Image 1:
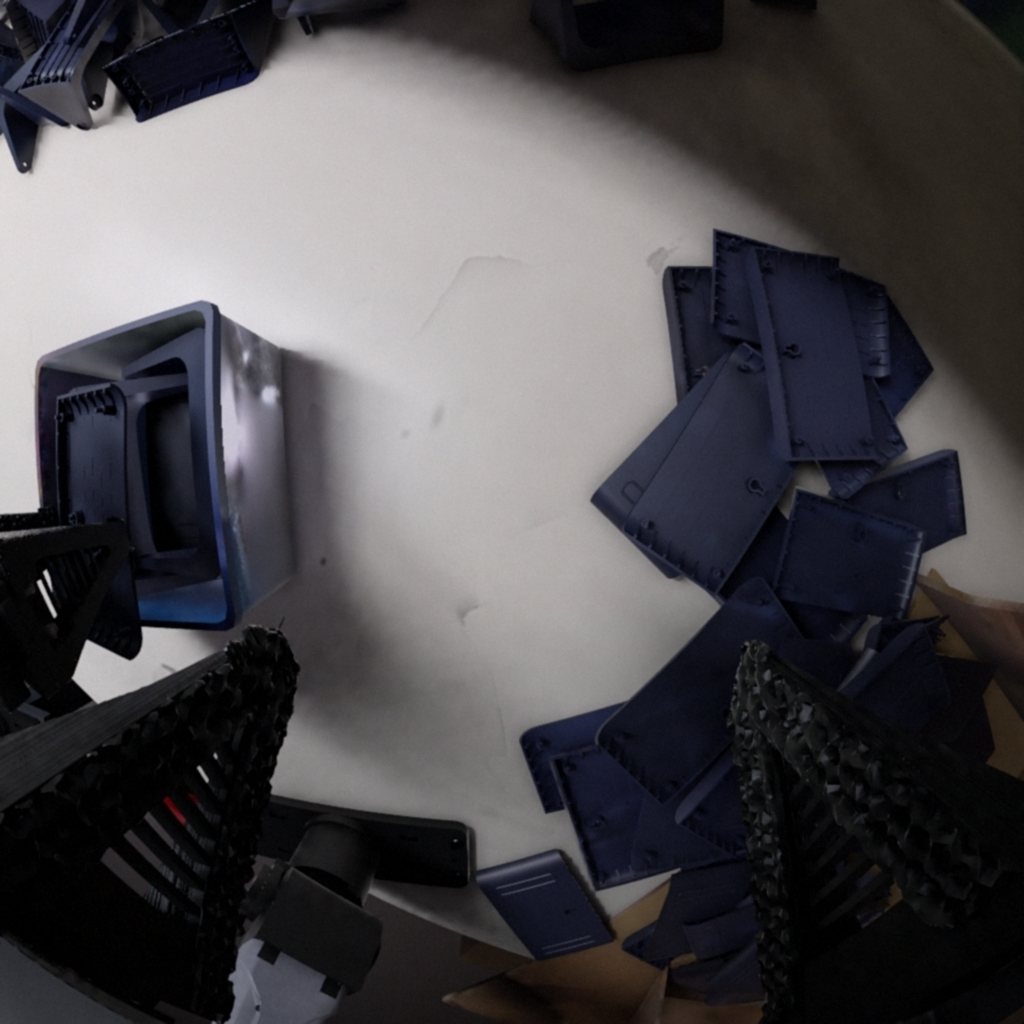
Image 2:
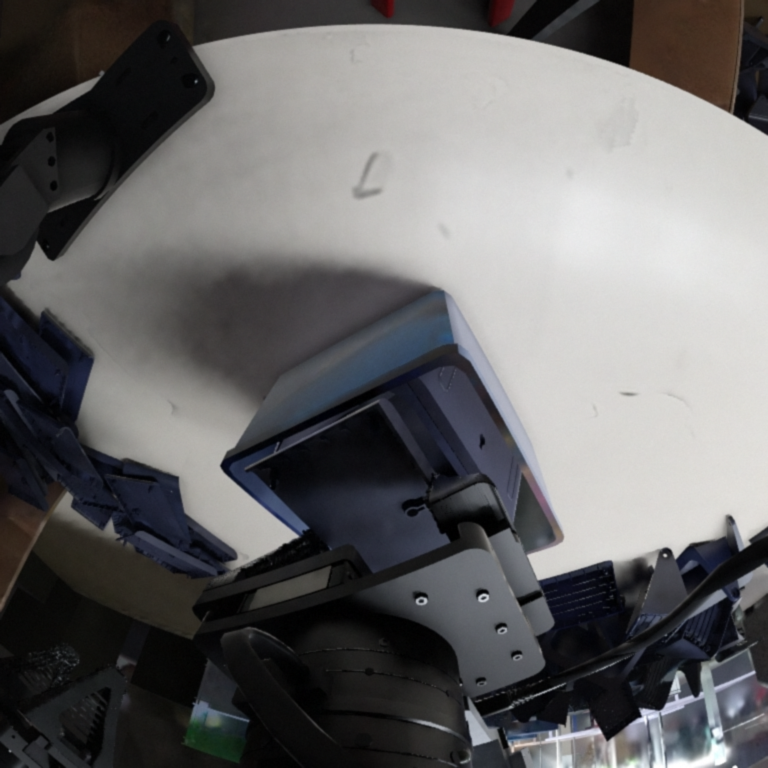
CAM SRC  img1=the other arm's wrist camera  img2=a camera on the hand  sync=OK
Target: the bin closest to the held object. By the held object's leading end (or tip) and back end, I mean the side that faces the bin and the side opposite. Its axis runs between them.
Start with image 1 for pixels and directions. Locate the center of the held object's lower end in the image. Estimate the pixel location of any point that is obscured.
[97, 519]
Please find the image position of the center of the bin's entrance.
[112, 477]
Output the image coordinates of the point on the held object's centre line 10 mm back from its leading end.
[82, 522]
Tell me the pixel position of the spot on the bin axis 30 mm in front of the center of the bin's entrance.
[75, 480]
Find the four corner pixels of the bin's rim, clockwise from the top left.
[39, 363], [208, 306], [231, 623], [60, 614]
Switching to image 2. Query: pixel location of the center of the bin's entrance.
[403, 513]
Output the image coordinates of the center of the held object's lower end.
[381, 515]
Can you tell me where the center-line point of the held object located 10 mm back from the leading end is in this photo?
[383, 529]
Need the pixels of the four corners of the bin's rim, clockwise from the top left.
[224, 465], [456, 358], [559, 540], [376, 586]
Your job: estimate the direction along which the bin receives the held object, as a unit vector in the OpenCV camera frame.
[0.10, -0.58, 0.81]
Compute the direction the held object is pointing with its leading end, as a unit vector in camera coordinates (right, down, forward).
[-0.11, -0.47, 0.87]
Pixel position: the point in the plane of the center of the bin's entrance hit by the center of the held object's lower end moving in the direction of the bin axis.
[384, 493]
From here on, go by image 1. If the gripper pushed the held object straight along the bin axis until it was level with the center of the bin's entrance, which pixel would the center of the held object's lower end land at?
[116, 516]
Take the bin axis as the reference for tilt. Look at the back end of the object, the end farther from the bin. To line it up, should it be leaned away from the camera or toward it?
Toward it
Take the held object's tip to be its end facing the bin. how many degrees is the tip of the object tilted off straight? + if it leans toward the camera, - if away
+14.3°
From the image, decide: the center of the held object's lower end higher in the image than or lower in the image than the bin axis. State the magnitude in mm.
21.8 mm lower
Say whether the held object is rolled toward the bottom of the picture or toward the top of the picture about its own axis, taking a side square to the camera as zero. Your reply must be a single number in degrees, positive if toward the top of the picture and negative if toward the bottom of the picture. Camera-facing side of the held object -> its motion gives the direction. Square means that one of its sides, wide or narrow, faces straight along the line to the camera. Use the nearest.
-7.6
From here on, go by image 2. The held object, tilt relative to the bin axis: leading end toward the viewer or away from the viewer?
Away
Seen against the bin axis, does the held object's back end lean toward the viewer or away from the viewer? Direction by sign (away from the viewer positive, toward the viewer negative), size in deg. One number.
-8.1
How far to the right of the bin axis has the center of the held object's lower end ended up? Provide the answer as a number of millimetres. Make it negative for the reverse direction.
-12.5
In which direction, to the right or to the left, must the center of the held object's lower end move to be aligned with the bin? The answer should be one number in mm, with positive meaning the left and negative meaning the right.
-12.5
